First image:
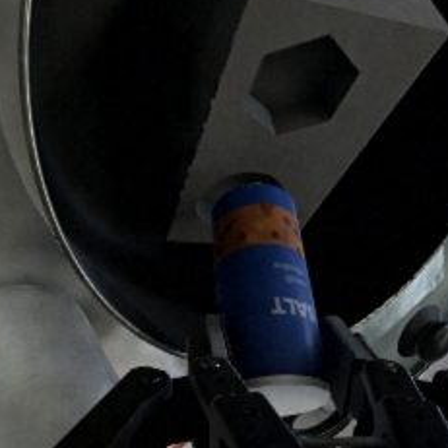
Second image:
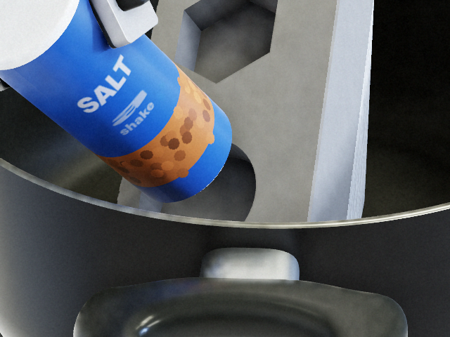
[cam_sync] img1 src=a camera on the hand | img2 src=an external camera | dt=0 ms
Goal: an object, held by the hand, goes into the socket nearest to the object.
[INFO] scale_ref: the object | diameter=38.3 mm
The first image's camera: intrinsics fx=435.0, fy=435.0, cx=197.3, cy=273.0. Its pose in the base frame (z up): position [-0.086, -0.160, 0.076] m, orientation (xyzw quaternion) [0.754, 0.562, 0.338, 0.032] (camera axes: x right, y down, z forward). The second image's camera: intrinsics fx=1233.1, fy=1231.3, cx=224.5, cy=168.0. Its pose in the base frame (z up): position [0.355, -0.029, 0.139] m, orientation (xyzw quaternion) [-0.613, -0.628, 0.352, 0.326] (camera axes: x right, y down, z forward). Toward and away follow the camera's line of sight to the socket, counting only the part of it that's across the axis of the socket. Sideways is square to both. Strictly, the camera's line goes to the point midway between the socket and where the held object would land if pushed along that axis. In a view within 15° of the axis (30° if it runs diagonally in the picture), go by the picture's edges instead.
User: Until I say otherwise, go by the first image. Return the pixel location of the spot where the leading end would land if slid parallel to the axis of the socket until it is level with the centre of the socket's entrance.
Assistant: [247, 190]

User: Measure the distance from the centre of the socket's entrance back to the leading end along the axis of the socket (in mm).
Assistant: 13.4 mm

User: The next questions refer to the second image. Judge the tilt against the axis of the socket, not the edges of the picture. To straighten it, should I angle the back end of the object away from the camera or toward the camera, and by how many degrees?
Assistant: Toward the camera, 6 degrees

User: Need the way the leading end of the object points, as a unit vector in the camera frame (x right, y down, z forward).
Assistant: [0.50, 0.46, 0.74]

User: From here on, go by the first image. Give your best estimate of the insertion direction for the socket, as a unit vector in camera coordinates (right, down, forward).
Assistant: [-0.12, -0.86, 0.50]

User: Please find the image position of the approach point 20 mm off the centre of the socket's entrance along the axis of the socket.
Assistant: [247, 236]

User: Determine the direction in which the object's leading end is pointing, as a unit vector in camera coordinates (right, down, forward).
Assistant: [-0.02, -0.83, 0.55]

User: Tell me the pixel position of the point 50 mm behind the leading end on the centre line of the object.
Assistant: [264, 306]

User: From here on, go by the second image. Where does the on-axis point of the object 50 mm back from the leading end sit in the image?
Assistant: [98, 76]

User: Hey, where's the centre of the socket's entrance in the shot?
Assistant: [196, 195]

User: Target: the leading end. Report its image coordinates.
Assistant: [183, 152]

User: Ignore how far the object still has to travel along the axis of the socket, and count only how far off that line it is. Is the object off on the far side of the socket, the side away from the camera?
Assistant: Yes

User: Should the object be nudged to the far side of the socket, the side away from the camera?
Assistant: No

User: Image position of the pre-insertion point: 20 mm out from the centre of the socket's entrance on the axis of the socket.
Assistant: [170, 170]

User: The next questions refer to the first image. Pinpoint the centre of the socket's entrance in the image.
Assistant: [240, 203]

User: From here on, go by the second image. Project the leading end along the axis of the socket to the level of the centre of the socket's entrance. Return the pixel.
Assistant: [200, 169]

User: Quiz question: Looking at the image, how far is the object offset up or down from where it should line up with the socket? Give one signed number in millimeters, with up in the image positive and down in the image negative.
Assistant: +7.5 mm

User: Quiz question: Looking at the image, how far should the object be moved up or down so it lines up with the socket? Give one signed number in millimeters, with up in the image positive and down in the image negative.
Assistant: -7.5 mm

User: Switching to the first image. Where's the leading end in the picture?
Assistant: [252, 212]

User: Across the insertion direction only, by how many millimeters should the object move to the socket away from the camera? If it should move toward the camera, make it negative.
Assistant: +8.8 mm

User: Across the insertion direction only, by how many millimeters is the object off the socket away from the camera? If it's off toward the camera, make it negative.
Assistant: -8.8 mm

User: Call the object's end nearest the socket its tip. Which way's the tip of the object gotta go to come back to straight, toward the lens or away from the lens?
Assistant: Toward
